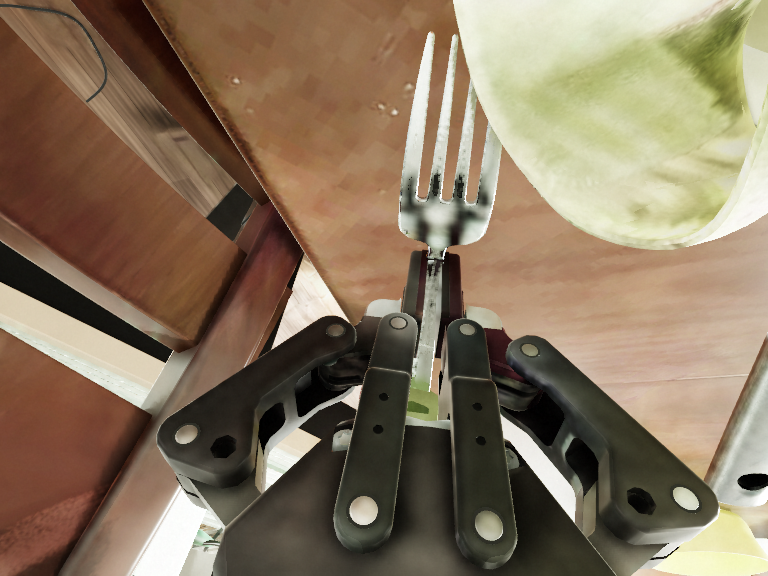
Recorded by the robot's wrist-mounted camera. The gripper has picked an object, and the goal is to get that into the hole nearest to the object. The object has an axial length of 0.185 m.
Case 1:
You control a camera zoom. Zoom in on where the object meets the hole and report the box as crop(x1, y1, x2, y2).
crop(330, 270, 480, 420)
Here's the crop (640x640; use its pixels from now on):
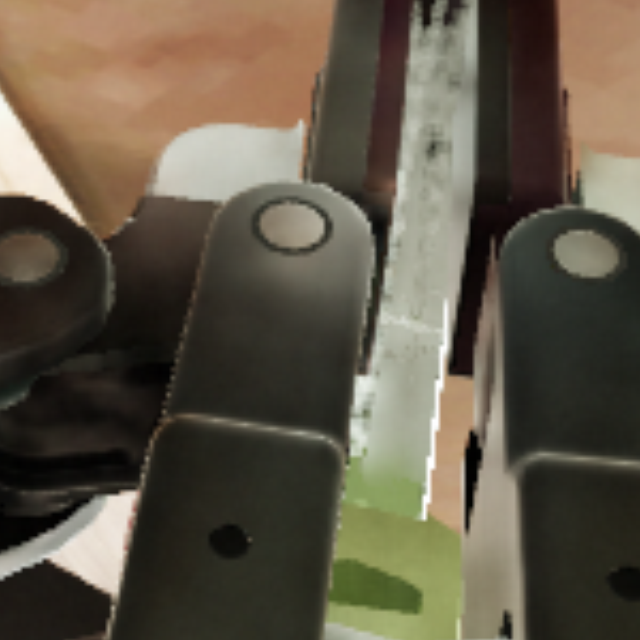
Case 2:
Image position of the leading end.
(357,504)
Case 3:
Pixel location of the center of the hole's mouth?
(346,581)
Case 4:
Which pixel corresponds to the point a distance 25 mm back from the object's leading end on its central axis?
(371,418)
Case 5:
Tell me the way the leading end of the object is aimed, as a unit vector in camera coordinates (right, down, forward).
[-0.01, 0.60, 0.80]
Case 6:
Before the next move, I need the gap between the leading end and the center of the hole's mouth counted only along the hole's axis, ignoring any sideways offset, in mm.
22.5
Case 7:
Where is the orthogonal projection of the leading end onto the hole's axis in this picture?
(356,504)
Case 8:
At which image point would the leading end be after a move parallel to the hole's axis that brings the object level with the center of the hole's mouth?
(347,581)
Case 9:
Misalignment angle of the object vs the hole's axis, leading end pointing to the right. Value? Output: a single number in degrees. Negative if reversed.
-1
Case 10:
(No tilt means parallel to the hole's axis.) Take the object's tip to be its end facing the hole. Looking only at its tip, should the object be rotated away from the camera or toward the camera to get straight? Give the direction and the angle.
Toward the camera, 4°
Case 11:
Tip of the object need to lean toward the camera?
Yes
